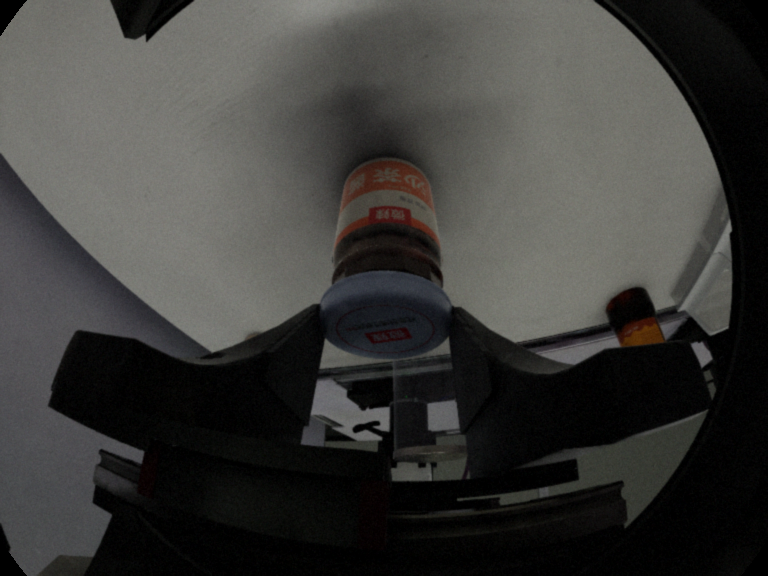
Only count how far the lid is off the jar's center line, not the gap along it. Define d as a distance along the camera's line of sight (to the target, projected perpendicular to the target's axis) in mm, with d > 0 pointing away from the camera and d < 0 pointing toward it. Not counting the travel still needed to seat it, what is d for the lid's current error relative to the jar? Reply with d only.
-5.9

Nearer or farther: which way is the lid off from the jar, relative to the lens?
Nearer

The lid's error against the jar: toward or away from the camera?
Toward

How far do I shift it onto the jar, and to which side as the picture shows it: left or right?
0.8 mm to the right

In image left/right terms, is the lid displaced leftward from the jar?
Yes
